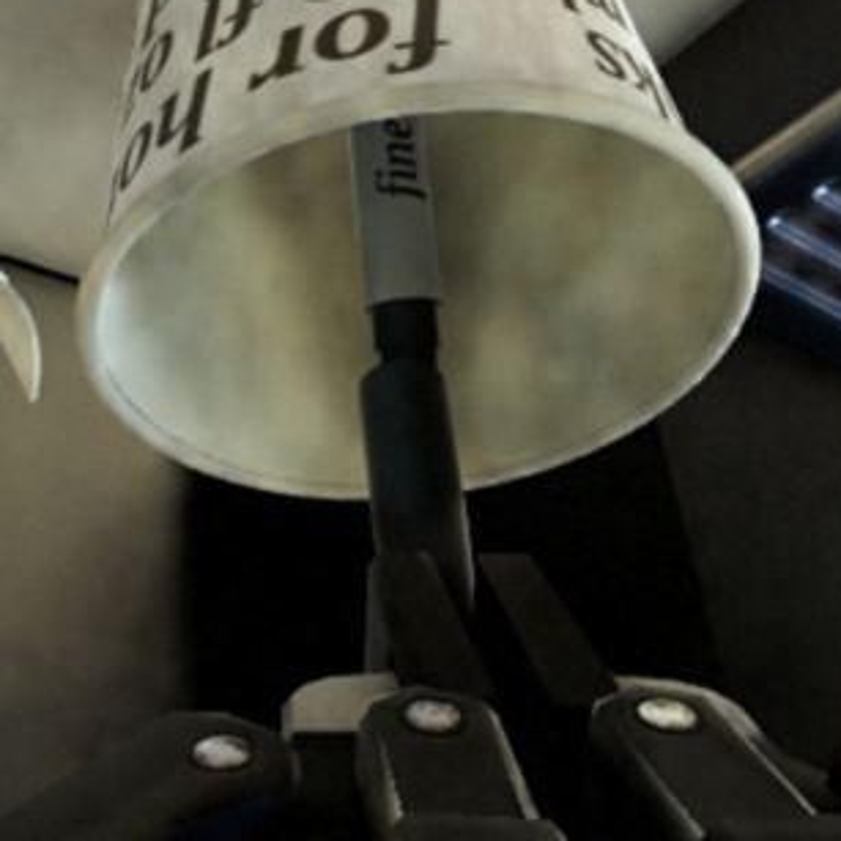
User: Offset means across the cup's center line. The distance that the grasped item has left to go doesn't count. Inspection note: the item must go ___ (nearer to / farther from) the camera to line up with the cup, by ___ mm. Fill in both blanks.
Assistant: Nearer to, 6 mm

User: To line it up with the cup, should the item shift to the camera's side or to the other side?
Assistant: the camera's side

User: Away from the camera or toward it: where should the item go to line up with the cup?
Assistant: Toward it

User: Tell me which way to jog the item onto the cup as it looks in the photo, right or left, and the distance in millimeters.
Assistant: Right, 2 millimeters

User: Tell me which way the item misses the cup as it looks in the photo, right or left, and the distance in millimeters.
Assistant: Left, 2 millimeters

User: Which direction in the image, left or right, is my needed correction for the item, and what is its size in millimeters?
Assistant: Right, 2 mm

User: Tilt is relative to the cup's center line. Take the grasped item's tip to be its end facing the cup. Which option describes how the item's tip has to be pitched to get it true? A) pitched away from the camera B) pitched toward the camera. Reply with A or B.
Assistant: B

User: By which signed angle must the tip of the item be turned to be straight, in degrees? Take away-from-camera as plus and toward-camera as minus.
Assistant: -8°

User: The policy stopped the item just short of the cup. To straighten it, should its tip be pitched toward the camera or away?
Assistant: Its tip should be pitched toward the camera.
